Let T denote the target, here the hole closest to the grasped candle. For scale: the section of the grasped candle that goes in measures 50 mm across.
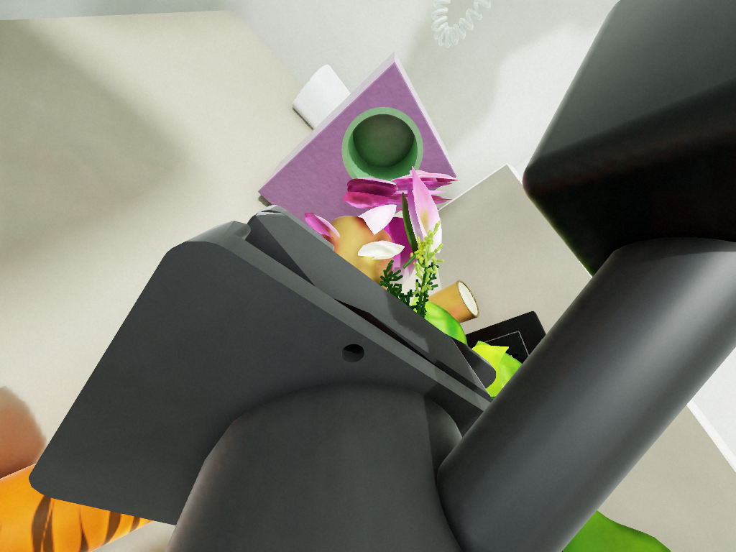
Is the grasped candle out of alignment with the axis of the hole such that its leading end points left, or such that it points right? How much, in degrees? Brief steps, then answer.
Leading end at [361, 243]
10 mm back along its center line: [355, 255]
If it were straight, that would be at [360, 253]
The difference has a component of 4.0 px left
At about 1.66 px/mm, that's 4.0 / 1.66 = 2.4 mm
Its rear end leans asin(2.4 / 10) = 14° that way, so its leading end points right
Final answer: 14 deg right

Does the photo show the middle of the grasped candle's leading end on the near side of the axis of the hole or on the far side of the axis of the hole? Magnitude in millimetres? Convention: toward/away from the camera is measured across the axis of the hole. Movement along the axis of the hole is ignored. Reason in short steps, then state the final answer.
Leading end at [361, 243], hole at [381, 154]
Gap along the axis ≈ 66.5 mm
Pushed straight in, it lands at [368, 191]
Its miss has a component of 38.6 px to the far side
Scale that way ≈ 1.28 px/mm
Offset = 38.6 / 1.28 = 30.2 mm
Final answer: 30.2 mm to the far side

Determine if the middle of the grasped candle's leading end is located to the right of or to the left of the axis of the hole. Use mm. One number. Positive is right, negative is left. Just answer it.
-6.8

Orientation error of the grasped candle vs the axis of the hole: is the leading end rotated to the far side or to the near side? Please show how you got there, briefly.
Leading end at [361, 243]
10 mm back along its center line: [355, 255]
If it were straight, that would be at [360, 253]
The difference has a component of 2.4 px to the far side
At about 1.25 px/mm, that's 2.4 / 1.25 = 1.9 mm
Its rear end leans asin(1.9 / 10) = 11° that way, so its leading end points to the near side
Final answer: near side

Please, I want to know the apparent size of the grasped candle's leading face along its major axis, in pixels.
75

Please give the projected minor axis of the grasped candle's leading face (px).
46

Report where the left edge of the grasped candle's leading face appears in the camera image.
[327, 232]

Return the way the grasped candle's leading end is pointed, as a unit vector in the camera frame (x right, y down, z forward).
[0.32, -0.78, 0.53]

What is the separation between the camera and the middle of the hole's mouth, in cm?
20.4 cm

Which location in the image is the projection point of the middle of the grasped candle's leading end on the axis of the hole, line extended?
[378, 201]
